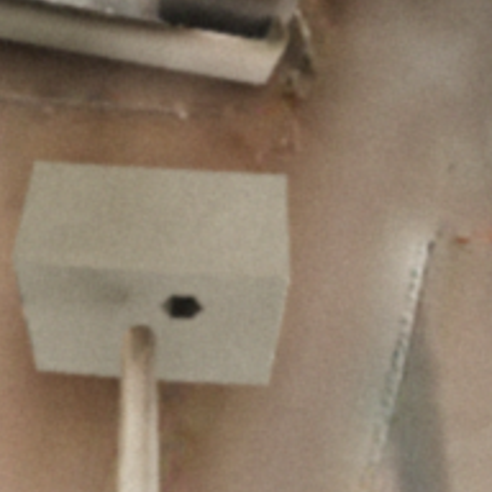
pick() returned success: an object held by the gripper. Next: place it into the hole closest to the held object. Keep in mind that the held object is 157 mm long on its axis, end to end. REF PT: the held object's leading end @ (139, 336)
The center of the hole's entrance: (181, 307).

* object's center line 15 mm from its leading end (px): (138, 408)
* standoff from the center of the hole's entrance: 9 mm
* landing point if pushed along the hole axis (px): (144, 293)

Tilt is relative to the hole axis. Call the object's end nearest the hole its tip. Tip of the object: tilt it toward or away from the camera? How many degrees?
Toward, 11.3°

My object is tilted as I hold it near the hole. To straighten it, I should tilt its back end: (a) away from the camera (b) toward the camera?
a

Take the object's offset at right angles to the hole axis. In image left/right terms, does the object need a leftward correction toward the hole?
No

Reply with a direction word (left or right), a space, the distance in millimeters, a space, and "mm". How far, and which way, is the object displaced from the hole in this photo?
left 7 mm

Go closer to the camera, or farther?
Farther.

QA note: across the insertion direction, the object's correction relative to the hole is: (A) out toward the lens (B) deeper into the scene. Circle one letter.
B
